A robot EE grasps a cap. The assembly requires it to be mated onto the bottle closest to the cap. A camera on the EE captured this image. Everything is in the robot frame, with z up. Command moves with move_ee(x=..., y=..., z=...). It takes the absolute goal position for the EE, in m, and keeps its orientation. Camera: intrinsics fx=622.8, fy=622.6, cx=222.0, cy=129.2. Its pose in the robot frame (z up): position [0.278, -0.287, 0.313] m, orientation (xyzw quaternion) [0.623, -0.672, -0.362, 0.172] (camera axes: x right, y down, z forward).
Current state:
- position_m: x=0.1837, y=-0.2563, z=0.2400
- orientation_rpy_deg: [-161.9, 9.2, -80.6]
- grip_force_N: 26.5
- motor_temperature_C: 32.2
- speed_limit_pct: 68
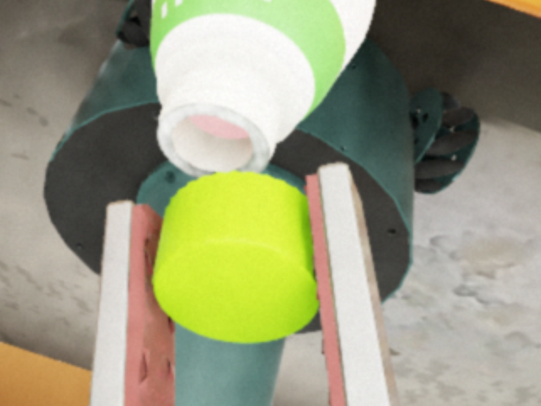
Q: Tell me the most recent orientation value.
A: [-161.9, 9.2, -80.6]
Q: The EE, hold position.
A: move_ee(x=0.1837, y=-0.2563, z=0.2400)
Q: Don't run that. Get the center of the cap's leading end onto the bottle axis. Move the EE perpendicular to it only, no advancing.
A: move_ee(x=0.1881, y=-0.2466, z=0.2400)
